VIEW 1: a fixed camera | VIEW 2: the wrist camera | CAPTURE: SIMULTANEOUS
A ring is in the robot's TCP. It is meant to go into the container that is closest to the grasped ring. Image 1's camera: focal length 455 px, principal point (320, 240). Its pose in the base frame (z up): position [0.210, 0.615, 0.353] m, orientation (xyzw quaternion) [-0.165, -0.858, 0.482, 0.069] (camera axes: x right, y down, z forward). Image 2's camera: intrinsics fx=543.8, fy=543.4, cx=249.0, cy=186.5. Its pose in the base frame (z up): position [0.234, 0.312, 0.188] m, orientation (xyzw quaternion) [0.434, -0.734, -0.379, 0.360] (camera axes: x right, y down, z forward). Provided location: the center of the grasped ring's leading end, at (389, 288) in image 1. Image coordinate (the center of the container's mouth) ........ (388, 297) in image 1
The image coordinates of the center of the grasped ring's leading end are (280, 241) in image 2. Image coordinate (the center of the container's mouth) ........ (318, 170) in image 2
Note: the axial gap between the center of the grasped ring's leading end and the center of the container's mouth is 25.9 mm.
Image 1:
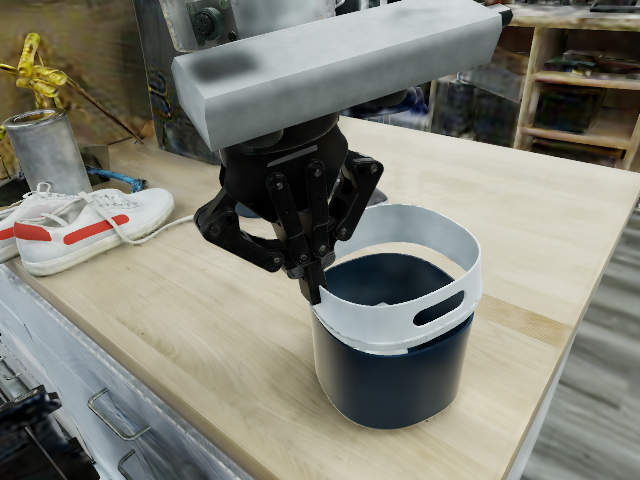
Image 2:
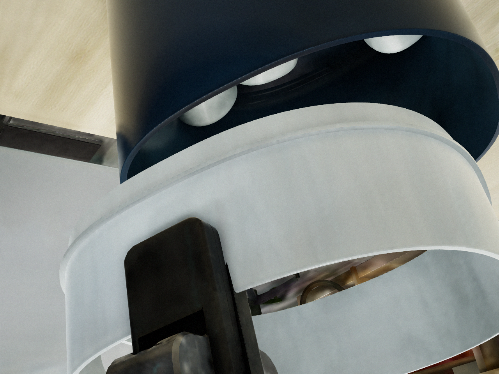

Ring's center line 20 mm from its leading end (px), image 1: (387, 268)
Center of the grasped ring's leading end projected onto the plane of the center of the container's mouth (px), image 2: (264, 176)
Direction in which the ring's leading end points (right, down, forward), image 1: [0.14, 0.84, 0.53]
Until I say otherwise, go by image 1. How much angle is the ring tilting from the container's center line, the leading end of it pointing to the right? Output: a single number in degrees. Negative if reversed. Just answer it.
6
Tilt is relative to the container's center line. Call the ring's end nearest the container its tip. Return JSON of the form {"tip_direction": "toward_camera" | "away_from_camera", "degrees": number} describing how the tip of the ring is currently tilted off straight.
{"tip_direction": "away_from_camera", "degrees": 2}
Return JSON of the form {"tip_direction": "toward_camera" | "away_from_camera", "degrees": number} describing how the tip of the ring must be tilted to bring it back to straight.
{"tip_direction": "toward_camera", "degrees": 2}
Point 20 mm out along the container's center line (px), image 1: (389, 279)
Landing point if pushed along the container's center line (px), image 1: (388, 312)
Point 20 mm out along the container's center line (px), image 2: (332, 218)
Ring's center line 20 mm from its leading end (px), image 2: (293, 295)
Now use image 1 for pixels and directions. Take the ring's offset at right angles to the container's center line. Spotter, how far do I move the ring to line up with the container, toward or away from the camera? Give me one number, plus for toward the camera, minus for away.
-20.7 mm
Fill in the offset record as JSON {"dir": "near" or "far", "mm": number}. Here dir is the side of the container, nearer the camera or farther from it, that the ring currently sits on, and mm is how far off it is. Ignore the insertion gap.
{"dir": "near", "mm": 20.7}
